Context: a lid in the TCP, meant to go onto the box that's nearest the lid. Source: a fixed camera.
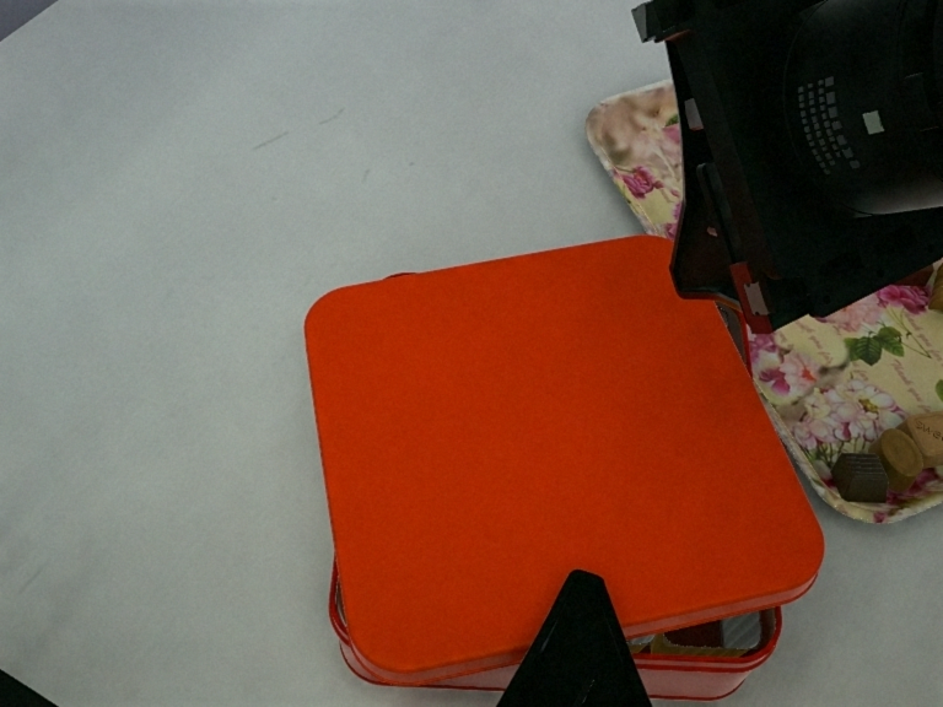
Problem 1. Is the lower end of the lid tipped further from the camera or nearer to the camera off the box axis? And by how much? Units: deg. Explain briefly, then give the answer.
Lower end at (541, 436)
10 mm back along its center line: (542, 423)
If it were straight, that would be at (543, 425)
The difference has a component of 1.8 px further from the camera
At about 2.1 px/mm, that's 1.8 / 2.1 = 0.9 mm
Its back end leans asin(0.9 / 10) = 5° that way, so its lower end points nearer to the camera
Answer: 5 degrees nearer

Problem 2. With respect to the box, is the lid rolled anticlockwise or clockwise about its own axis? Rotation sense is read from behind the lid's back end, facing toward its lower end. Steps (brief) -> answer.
Across its lower end, its midline runs from (324, 479) to (748, 395)
Matched to the box, that would run from (324, 431) to (763, 441)
So it's rolled about 15° anticlockwise
Answer: anticlockwise

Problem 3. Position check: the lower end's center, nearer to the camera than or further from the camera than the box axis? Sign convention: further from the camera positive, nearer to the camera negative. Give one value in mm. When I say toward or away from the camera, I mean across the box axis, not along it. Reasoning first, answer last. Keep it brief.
Lower end at (541, 436), box at (555, 446)
Gap along the axis ≈ 12.4 mm
Pushed straight on, it lands at (539, 449)
Its miss has a component of 6.1 px nearer to the camera
Scale that way ≈ 2.03 px/mm
Offset = 6.1 / 2.03 = 3.0 mm
Answer: -3.0

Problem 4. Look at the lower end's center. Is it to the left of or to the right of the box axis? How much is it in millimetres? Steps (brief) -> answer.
Lower end at (541, 436), box at (555, 446)
Gap along the axis ≈ 12.4 mm
Pushed straight on, it lands at (539, 449)
Its miss has a component of 15.4 px to the left
Scale that way ≈ 2.28 px/mm
Offset = 15.4 / 2.28 = 6.8 mm
Answer: 6.8 mm left

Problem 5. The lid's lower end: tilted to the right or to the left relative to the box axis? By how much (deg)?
3 degrees right

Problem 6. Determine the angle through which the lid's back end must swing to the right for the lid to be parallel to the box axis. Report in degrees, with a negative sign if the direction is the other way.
+3

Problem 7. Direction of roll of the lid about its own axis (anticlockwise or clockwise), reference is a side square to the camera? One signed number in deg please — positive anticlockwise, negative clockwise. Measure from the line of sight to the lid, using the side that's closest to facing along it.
+18
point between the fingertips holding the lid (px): (604, 596)
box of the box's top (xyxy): [322, 269, 789, 666]
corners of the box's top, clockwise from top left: (367, 269), (743, 286), (789, 666), (322, 644)
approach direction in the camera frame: [-0.02, 0.53, 0.85]
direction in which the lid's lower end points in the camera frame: [0.02, 0.60, 0.80]
